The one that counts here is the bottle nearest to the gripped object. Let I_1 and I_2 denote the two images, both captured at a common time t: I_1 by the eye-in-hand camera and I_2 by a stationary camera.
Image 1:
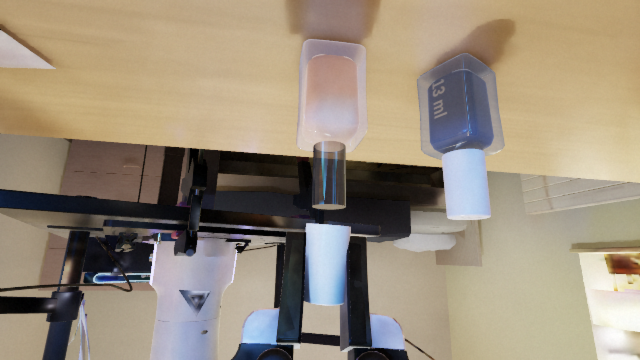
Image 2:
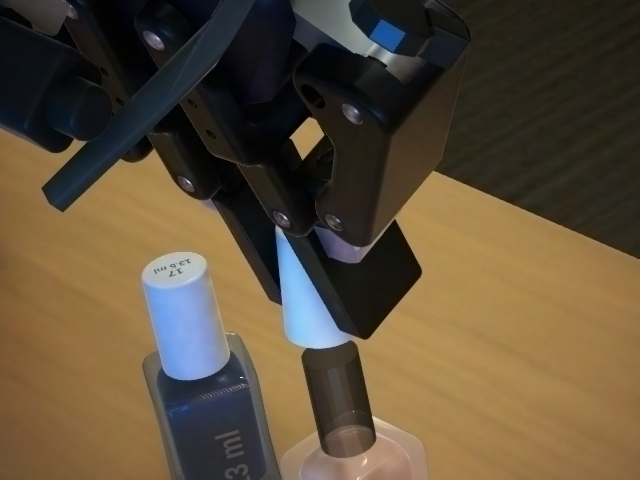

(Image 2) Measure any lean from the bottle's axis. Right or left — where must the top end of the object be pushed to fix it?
It must be pushed to the left.
